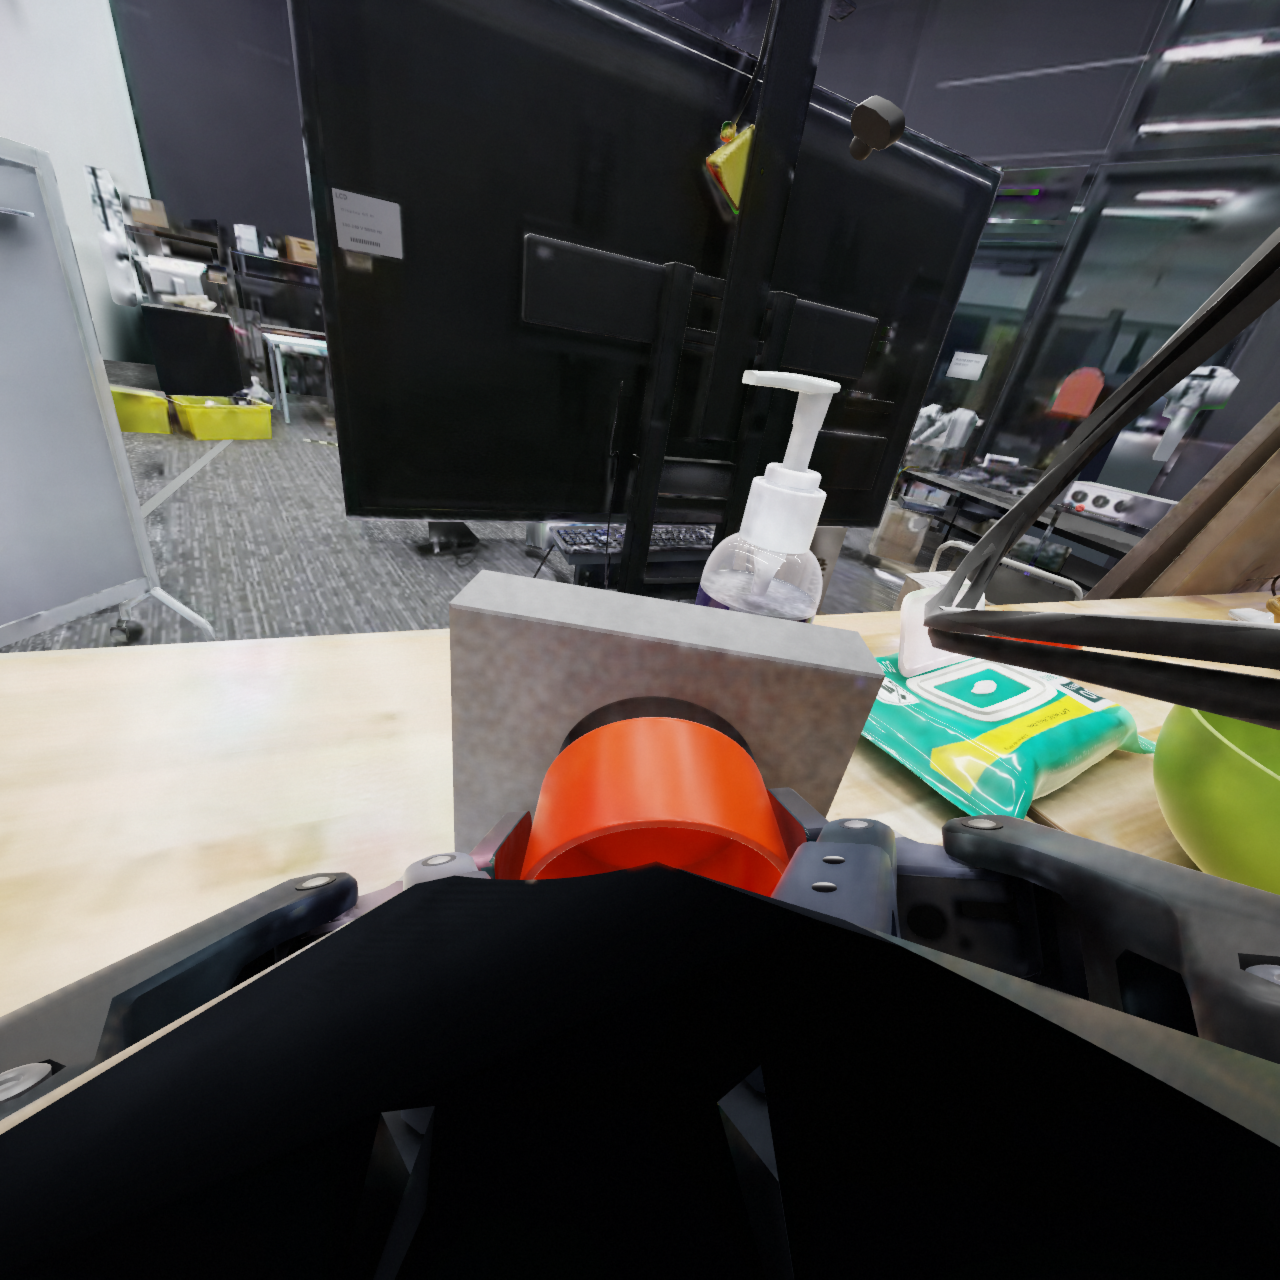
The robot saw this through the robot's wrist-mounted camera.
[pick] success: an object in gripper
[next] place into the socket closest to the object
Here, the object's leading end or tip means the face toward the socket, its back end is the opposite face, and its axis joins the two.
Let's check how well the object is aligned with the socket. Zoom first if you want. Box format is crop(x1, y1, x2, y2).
crop(440, 480, 900, 940)
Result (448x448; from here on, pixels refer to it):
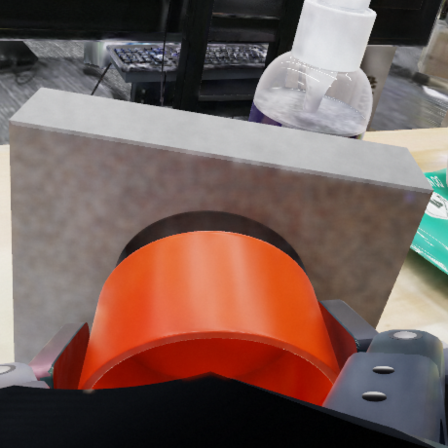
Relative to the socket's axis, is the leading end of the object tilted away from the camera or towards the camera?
towards
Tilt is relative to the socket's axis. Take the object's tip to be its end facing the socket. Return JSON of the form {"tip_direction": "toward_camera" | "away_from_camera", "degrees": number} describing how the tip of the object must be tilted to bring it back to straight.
{"tip_direction": "away_from_camera", "degrees": 4}
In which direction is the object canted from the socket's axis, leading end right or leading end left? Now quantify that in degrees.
5° left
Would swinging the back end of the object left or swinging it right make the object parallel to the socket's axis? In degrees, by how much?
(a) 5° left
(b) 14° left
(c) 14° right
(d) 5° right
a
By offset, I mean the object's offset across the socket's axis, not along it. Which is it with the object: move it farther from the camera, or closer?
Move it farther from the camera, 9.4 mm.
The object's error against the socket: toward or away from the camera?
Toward
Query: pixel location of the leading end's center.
(206, 309)
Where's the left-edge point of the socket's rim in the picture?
(113, 284)
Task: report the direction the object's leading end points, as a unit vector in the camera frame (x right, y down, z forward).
[-0.01, -0.53, 0.85]
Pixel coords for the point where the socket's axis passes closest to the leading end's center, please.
(206, 333)
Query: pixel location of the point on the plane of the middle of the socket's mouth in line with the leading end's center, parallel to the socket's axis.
(209, 269)
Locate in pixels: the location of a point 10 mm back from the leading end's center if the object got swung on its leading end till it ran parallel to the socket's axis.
(204, 336)
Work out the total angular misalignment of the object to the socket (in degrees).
7
